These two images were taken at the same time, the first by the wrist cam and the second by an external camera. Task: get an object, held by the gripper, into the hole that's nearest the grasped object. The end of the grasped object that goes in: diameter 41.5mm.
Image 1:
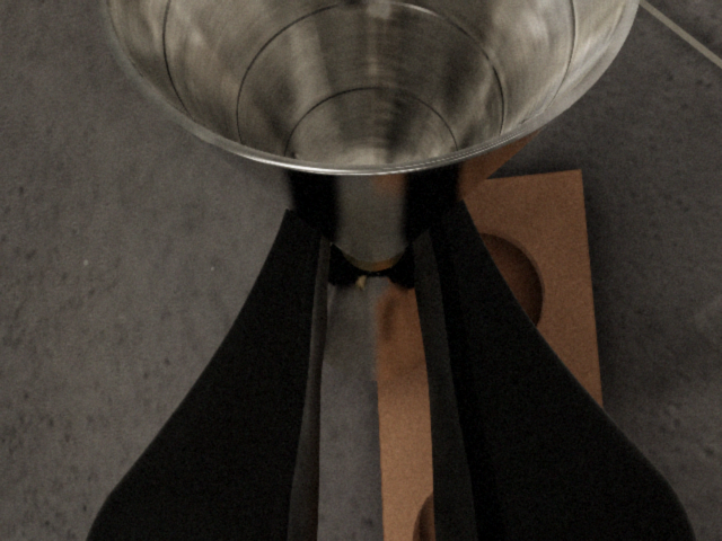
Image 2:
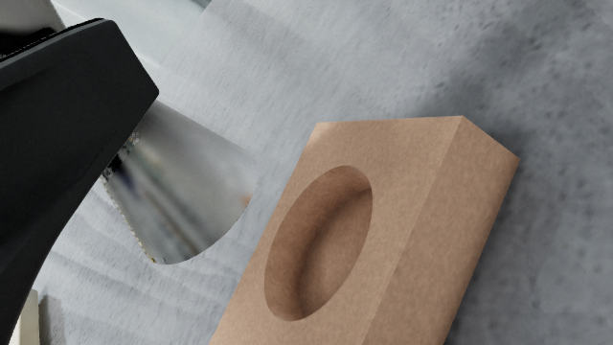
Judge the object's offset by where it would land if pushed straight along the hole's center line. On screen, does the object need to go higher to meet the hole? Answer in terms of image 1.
Yes
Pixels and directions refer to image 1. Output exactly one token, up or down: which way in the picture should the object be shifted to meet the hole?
up
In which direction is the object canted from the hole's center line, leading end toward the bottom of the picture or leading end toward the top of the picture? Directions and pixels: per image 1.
Down
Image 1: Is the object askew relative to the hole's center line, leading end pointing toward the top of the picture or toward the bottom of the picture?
Down
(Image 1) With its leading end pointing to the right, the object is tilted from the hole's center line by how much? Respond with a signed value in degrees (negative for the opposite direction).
-13
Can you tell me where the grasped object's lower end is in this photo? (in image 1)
(375, 308)
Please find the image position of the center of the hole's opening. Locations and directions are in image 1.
(470, 294)
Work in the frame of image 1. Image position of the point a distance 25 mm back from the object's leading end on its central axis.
(374, 278)
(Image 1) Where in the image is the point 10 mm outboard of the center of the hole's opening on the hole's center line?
(468, 292)
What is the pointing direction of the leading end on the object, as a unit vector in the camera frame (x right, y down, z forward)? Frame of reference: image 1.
[0.03, 0.35, 0.94]
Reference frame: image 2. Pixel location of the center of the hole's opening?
(314, 239)
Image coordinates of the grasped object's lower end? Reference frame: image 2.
(199, 203)
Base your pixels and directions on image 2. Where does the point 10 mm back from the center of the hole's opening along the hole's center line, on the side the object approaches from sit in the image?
(284, 224)
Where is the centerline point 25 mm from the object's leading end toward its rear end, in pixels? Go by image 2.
(139, 146)
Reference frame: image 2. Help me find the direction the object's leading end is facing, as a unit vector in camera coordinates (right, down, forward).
[0.53, 0.63, 0.58]
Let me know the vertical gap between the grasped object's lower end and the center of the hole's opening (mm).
25.0 mm
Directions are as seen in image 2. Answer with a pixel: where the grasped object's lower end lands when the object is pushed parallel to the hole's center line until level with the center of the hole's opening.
(268, 239)
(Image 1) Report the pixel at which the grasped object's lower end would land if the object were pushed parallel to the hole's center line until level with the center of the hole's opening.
(393, 311)
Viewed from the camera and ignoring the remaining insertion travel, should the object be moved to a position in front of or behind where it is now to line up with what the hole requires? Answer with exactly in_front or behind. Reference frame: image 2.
in_front
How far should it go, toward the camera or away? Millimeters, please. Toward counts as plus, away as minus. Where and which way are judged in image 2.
+25.2 mm
